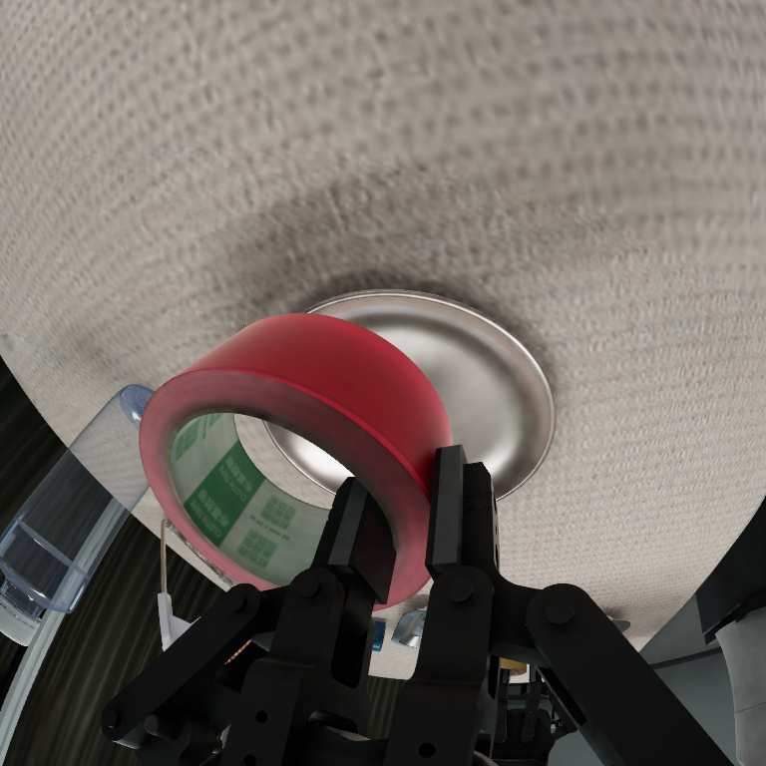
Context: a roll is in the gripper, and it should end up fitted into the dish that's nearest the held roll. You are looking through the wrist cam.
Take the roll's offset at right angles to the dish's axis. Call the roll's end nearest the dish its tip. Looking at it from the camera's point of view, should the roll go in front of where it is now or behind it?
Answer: behind
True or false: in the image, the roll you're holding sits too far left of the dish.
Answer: True
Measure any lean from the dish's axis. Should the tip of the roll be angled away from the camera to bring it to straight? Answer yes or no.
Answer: no
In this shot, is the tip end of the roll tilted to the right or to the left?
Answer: It's tilted to the right.
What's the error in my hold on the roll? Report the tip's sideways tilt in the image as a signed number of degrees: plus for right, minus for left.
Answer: 4°
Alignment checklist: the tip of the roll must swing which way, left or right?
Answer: left
